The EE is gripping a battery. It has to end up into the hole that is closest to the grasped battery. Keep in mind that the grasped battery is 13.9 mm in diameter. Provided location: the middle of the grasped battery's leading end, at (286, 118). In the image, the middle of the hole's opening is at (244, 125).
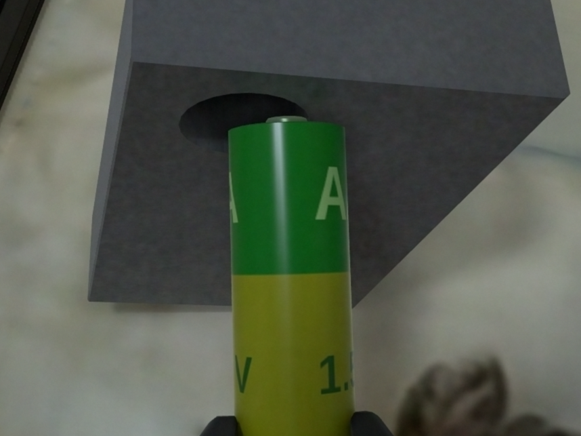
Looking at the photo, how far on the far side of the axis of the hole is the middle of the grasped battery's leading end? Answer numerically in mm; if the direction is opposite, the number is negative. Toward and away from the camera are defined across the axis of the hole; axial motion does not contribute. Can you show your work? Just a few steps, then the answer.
Leading end at (286, 118), hole at (244, 125)
Gap along the axis ≈ 3.4 mm
Pushed straight in, it lands at (285, 94)
Its miss has a component of 29.3 px nearer to the camera
Scale that way ≈ 3.81 px/mm
Offset = 29.3 / 3.81 = 7.7 mm
=> -7.7
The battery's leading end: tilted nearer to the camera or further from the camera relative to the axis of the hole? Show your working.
If it were straight, the battery would be seen about 62° from end-on
It's seen about 82° from end-on
Its rear end leans 82 - 62 = 20° further from the camera, so its leading end points nearer to the camera
=> Nearer
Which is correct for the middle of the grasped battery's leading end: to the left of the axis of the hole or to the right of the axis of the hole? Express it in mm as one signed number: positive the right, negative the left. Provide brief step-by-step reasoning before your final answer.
Leading end at (286, 118), hole at (244, 125)
Gap along the axis ≈ 3.4 mm
Pushed straight in, it lands at (285, 94)
Its miss has a component of 41.7 px to the right
Scale that way ≈ 7.97 px/mm
Offset = 41.7 / 7.97 = 5.2 mm
=> 5.2
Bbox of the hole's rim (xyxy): [178, 92, 309, 153]
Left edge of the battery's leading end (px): (228, 120)
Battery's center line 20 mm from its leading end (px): (291, 287)
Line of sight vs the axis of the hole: 62°
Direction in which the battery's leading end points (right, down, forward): [-0.03, -0.99, 0.14]
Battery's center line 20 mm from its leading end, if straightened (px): (294, 278)
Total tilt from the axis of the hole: 20°
